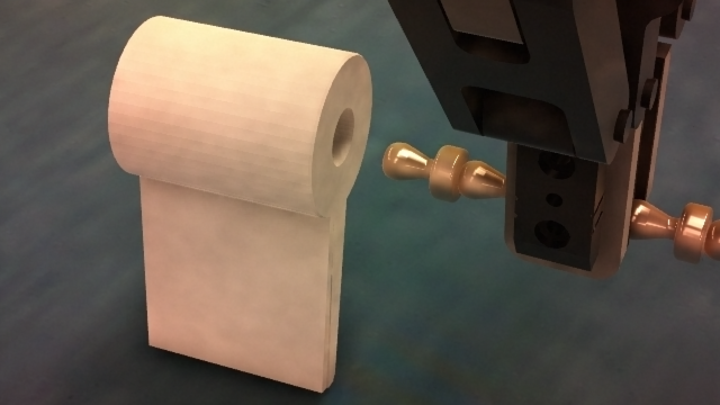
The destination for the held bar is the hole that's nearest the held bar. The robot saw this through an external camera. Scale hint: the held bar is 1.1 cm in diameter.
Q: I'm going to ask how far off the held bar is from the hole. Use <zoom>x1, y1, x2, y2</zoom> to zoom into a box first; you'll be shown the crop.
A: <zoom>300, 10, 540, 250</zoom>
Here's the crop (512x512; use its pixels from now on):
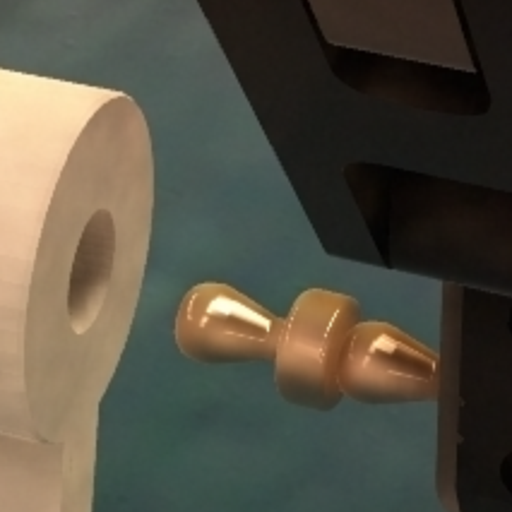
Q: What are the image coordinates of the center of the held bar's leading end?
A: (184, 317)
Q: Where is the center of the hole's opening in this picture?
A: (91, 270)
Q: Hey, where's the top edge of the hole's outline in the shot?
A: (105, 207)
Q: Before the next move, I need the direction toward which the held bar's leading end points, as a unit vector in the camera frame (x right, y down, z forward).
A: [-0.91, -0.24, 0.33]
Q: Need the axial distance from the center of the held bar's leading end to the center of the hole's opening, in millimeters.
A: 9.8 mm
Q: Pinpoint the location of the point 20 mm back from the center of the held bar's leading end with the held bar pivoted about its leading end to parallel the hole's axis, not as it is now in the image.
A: (388, 360)
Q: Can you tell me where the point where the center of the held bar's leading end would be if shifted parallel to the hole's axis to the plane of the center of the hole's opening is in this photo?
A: (86, 296)
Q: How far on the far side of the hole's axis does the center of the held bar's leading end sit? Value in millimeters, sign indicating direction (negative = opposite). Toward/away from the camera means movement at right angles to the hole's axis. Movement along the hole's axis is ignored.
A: +0.1
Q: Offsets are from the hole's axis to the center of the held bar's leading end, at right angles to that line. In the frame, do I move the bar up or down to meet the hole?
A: up
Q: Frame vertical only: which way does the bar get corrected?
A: Toward the top
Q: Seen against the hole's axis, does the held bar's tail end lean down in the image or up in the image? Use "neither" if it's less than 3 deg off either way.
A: neither
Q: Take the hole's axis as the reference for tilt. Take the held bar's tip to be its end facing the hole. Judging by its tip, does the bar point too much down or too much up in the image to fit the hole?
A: up
